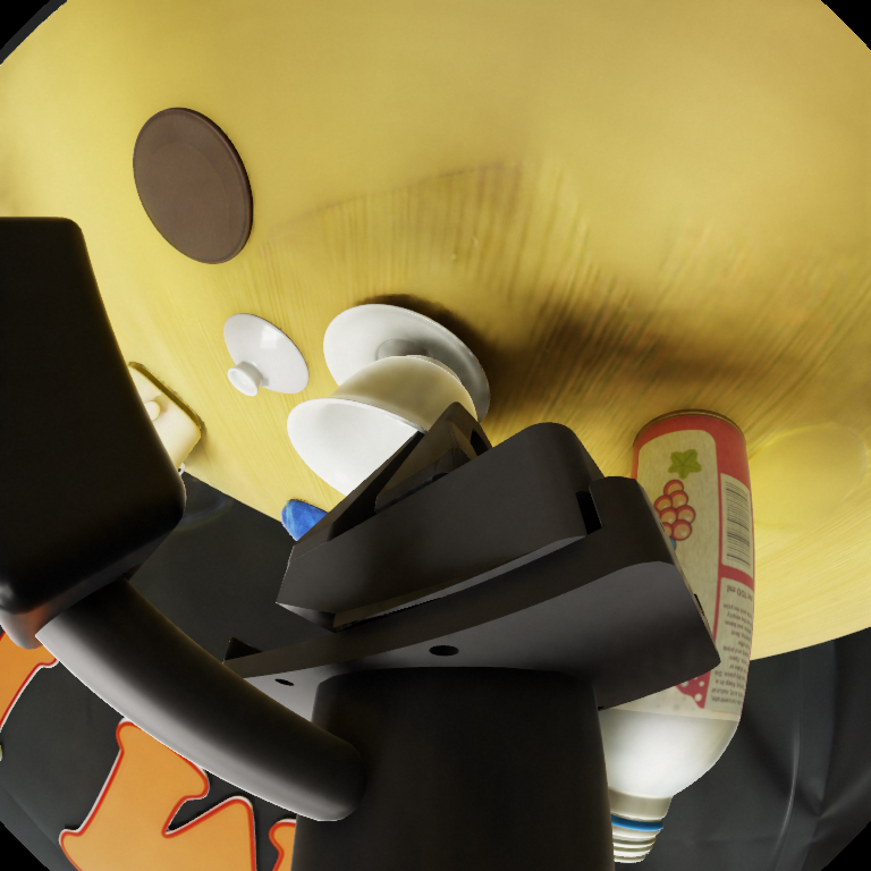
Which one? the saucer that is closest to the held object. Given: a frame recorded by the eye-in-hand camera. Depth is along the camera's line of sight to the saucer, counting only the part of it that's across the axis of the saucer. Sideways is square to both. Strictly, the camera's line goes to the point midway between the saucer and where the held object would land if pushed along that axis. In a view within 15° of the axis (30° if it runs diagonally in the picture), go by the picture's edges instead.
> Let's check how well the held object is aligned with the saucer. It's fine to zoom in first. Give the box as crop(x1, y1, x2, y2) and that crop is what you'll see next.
crop(250, 150, 710, 610)
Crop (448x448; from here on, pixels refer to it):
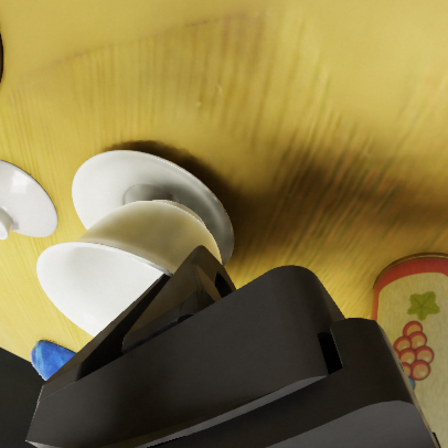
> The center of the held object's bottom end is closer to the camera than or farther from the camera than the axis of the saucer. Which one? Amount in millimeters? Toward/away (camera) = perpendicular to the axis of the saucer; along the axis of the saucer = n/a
14.9 mm closer
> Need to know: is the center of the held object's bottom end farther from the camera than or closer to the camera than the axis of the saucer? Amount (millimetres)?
14.9 mm closer
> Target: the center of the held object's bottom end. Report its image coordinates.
(172, 227)
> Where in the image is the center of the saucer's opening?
(147, 224)
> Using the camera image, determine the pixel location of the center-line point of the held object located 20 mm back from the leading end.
(157, 258)
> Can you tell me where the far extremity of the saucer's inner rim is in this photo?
(128, 262)
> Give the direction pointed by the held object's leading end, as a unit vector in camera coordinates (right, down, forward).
[0.34, -0.77, 0.54]
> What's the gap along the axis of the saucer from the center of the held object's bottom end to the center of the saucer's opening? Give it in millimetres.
5.8 mm
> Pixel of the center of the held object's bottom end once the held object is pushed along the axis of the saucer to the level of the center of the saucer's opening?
(176, 219)
